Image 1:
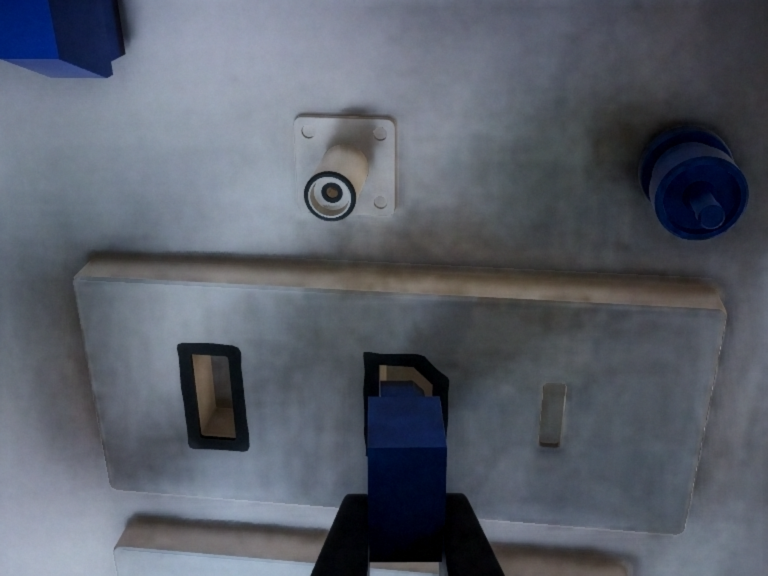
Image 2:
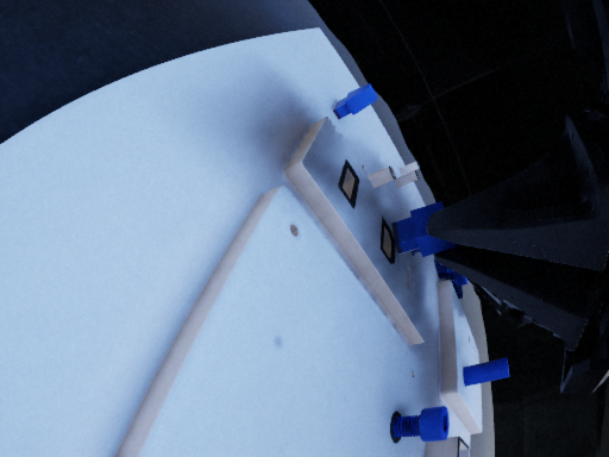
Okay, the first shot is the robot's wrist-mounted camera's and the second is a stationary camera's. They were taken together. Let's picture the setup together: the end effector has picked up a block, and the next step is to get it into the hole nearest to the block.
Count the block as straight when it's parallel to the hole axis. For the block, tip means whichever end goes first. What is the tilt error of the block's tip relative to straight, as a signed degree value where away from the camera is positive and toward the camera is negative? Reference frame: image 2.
-9°
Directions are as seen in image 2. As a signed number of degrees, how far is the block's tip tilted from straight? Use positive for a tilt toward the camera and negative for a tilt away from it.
+9°
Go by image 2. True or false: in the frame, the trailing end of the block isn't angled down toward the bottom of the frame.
False
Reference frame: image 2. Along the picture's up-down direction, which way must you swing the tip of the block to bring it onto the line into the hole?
Downward
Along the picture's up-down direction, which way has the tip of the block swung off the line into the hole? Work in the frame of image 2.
Upward
